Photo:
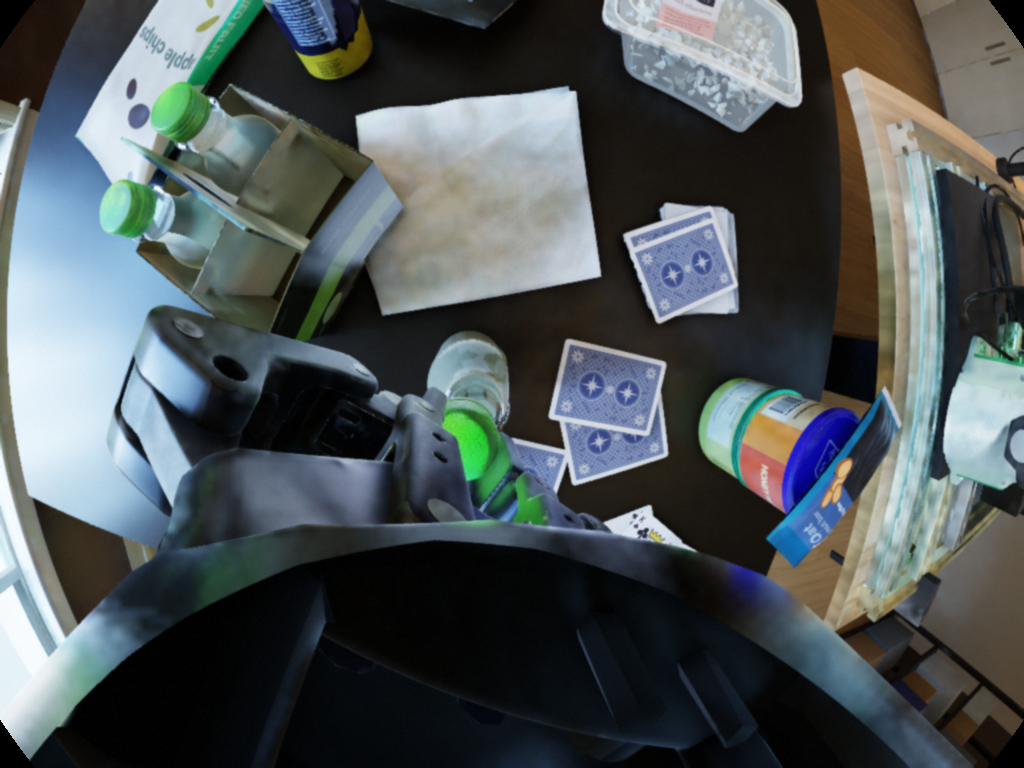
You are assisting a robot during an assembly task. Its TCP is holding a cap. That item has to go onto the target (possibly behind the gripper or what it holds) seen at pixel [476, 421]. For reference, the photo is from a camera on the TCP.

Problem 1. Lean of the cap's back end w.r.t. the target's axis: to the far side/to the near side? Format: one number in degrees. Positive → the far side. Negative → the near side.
0

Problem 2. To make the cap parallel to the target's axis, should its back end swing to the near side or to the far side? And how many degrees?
0°

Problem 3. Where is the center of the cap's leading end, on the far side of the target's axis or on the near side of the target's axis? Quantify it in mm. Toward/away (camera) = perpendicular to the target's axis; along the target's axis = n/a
2 mm to the far side

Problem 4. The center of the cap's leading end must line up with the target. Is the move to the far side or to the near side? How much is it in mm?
2 mm to the near side

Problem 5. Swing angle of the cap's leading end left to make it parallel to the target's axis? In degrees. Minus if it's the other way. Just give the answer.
-1

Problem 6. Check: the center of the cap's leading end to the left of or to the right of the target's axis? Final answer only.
left
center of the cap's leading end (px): (460, 431)
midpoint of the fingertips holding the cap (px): (457, 435)
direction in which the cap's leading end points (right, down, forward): [-0.13, -0.17, 0.98]
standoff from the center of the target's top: 6 mm
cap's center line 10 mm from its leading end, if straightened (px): (460, 440)
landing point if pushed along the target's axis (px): (460, 427)
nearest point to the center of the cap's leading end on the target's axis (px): (477, 425)
